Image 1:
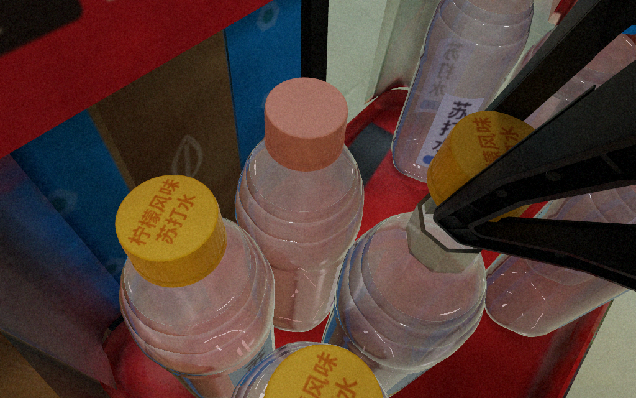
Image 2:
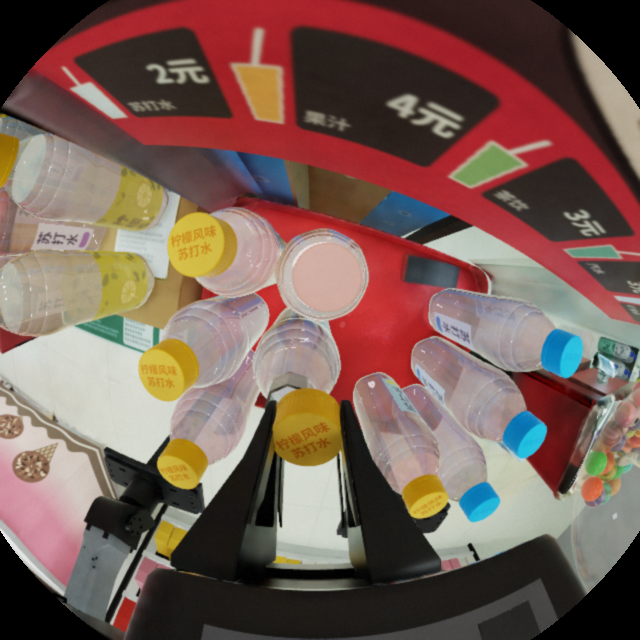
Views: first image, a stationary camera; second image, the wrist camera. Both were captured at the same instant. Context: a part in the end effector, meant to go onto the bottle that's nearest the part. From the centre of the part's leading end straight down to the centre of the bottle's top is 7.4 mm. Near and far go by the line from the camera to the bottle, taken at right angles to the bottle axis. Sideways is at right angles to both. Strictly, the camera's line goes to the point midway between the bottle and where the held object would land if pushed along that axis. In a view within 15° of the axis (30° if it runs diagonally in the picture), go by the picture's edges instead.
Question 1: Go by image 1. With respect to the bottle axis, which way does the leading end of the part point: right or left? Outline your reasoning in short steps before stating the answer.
Leading end at [475, 186]
10 mm back along its center line: [489, 168]
If it were straight, that would be at [488, 167]
The difference has a component of 1.9 px right
At about 3.54 px/mm, that's 1.9 / 3.54 = 0.5 mm
Its back end leans asin(0.5 / 10) = 3° that way, so its leading end points left
So: left
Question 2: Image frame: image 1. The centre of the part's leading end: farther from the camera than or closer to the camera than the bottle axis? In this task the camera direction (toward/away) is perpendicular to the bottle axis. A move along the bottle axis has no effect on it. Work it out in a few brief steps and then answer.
Image 1: leading end at [475, 186], bottle at [456, 218]
Image 2: leading end at [308, 417], bottle at [289, 407]
Let g be the gap along the axis, d the offset away from image 1's camera, and s the offset to the right in image 1
s ≈ -0.7 mm
In image 1 it looks 11.7 mm out along the axis: 0.59 g + 0.81 d = 11.7
In image 2 it looks 9.1 mm across the axis (right is positive): 1.0 d - 0.02 s = 9.1
Solving: g = 7.4 mm, d = 9.1 mm
So: farther
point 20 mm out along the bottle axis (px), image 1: [480, 183]
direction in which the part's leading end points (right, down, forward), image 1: [-0.11, 0.49, 0.86]
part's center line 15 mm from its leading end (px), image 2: [307, 436]
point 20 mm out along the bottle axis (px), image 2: [286, 430]
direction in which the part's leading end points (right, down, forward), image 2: [-0.01, -0.23, 0.97]
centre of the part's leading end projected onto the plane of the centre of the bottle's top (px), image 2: [308, 409]
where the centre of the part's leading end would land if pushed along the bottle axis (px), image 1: [467, 198]
